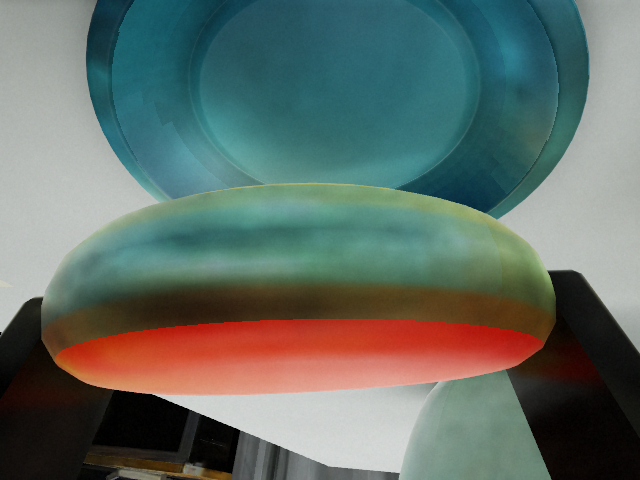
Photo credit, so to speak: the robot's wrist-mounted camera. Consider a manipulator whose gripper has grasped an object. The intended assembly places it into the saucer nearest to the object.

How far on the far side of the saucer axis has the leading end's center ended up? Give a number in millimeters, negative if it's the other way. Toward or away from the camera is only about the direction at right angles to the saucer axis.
0
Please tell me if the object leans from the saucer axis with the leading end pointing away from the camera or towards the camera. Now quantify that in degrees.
towards, 9.4°
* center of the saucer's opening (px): (322, 149)
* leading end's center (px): (304, 267)
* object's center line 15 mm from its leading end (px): (306, 353)
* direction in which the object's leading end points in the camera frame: [-0.03, -0.92, 0.40]
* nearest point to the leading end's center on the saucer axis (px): (304, 266)
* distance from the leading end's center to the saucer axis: 0 mm
